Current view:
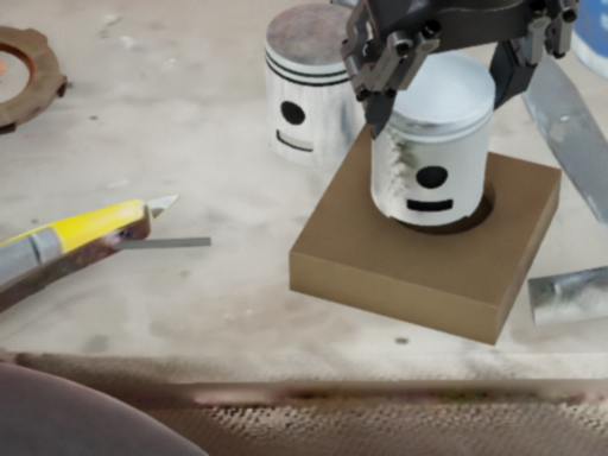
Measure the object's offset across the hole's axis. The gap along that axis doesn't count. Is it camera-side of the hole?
Yes.
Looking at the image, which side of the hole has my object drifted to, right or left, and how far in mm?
Left, 7 mm
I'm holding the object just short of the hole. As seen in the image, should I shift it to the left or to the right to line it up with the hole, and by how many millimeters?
To the right, 7 mm
